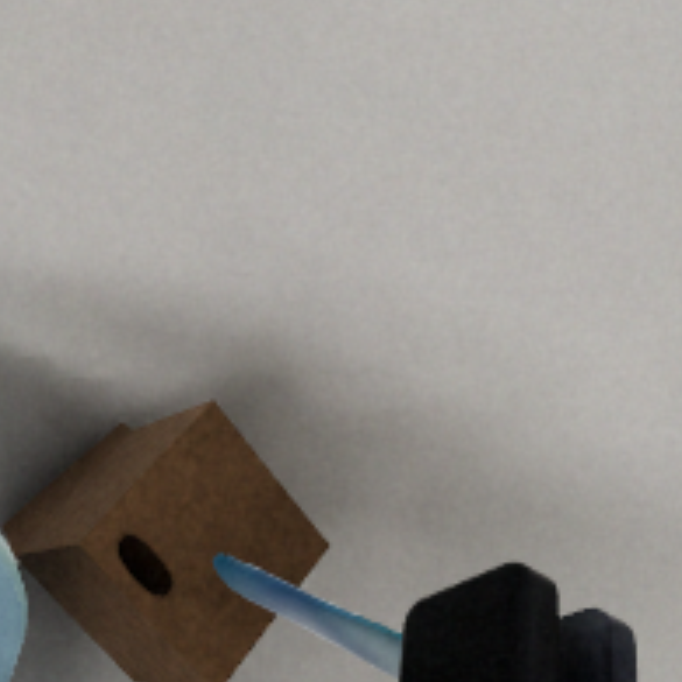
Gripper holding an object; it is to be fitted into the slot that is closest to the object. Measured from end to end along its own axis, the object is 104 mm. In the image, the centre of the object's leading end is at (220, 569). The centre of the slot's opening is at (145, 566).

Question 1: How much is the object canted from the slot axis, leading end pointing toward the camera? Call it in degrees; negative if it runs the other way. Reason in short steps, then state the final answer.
Leading end at (220, 569)
50 mm back along its center line: (350, 632)
If it were straight, that would be at (379, 554)
The difference has a component of 29.4 px toward the camera
At about 4.88 px/mm, that's 29.4 / 4.88 = 6.0 mm
Its back end leans asin(6.0 / 50) = 7° that way, so its leading end points away from the camera
So: -7

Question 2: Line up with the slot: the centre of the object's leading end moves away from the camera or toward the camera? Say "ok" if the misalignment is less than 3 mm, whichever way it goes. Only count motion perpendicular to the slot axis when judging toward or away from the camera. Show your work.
Leading end at (220, 569), slot at (145, 566)
Gap along the axis ≈ 20.6 mm
Pushed straight in, it lands at (173, 573)
Its miss has a component of 27.5 px away from the camera
Scale that way ≈ 4.05 px/mm
Offset = 27.5 / 4.05 = 6.8 mm
So: toward

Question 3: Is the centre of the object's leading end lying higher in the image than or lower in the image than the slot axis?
lower

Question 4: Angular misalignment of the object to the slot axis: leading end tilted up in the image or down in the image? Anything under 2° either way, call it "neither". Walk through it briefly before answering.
Leading end at (220, 569)
50 mm back along its center line: (350, 632)
If it were straight, that would be at (379, 554)
The difference has a component of 74.2 px down in the image
At about 6.28 px/mm, that's 74.2 / 6.28 = 11.8 mm
Its back end leans asin(11.8 / 50) = 14° that way, so its leading end points up in the image
So: up

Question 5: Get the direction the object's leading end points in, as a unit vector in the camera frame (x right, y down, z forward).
[-0.66, -0.15, 0.74]

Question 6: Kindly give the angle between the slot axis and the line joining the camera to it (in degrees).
26°

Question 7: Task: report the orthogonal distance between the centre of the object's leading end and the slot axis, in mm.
7.1 mm
